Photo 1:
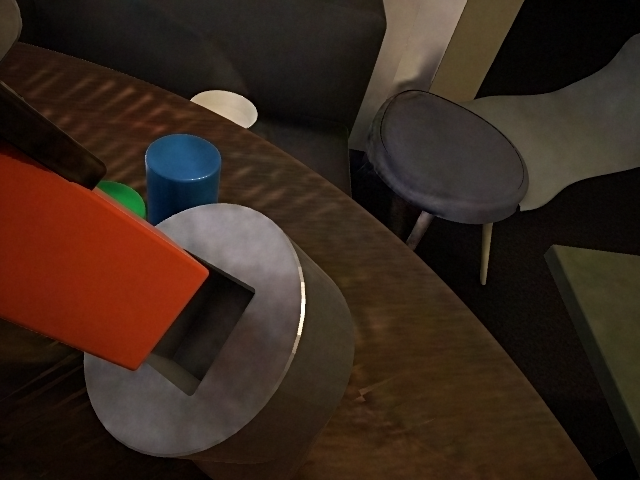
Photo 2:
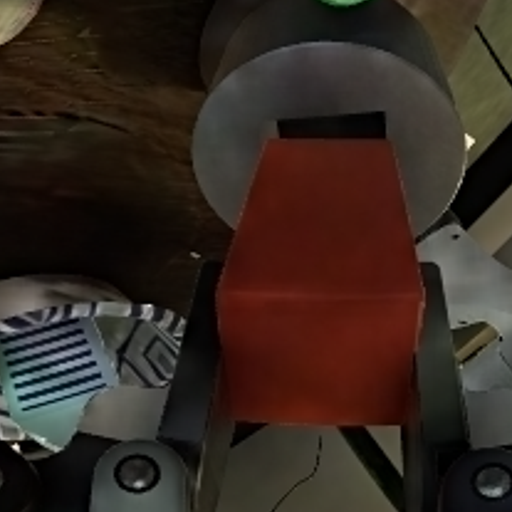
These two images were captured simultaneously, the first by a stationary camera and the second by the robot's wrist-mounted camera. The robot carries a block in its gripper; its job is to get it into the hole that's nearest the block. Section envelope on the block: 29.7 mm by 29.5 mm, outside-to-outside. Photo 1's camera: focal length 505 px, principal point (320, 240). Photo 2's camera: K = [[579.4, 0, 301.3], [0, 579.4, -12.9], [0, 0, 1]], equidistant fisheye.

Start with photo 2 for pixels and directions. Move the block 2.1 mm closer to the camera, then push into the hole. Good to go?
Not yet. That move goes the wrong way. Tilt the block's rear end 12 degrees farther from the camera, pivoting on its leading end. Roll it 6 degrees counterclockwise, as seen from its rear end. Move the block 2.1 mm farther from the camera. Then push it straight in.
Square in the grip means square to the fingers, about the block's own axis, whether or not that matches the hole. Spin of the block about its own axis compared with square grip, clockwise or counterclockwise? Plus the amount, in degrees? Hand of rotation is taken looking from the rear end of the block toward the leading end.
0 degrees
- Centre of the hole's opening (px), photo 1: (185, 316)
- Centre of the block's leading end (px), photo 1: (151, 297)
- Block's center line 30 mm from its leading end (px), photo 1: (48, 240)
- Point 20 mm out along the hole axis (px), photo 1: (137, 293)
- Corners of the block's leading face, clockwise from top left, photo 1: (163, 233), (213, 273), (136, 374), (97, 317)
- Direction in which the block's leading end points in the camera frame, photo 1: [0.52, 0.49, 0.70]
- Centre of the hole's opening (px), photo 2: (328, 168)
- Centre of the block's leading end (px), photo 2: (328, 194)
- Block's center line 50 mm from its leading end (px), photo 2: (320, 330)
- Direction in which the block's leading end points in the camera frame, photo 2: [0.07, -0.13, 0.99]
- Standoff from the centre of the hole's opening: 13.2 mm
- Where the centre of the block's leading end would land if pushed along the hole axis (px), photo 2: (329, 161)
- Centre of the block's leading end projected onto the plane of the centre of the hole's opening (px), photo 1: (181, 312)
